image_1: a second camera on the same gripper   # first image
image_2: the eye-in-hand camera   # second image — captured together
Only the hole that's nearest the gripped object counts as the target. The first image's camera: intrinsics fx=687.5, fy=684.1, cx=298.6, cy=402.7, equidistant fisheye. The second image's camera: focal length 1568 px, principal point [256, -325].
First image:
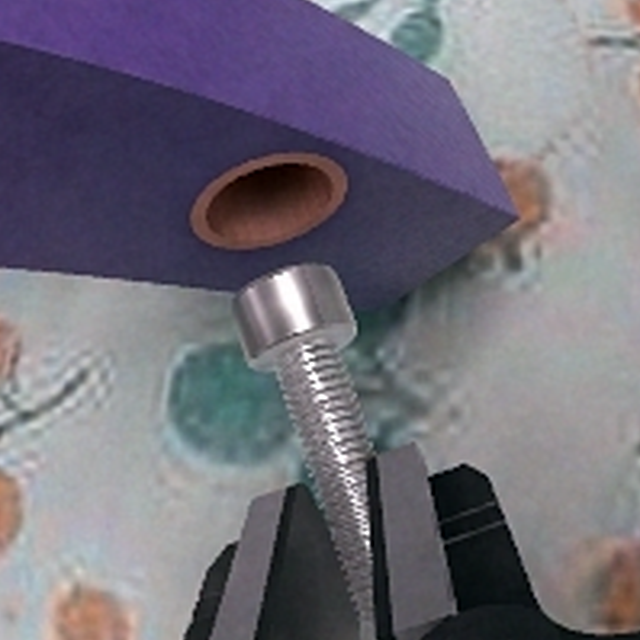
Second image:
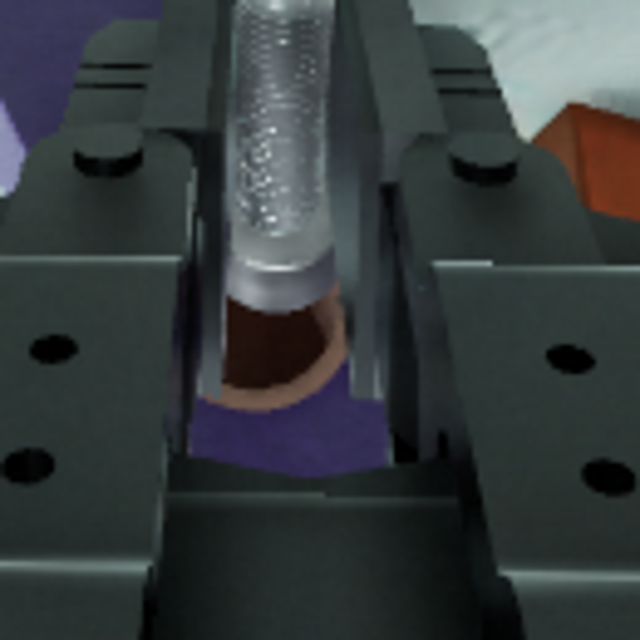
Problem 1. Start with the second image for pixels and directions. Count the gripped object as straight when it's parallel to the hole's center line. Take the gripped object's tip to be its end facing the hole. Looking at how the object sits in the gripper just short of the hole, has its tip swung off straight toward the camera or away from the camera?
Its tip has swung 4° toward the camera.
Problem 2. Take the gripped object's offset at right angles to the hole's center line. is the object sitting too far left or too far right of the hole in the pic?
too far right
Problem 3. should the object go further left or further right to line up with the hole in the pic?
further left
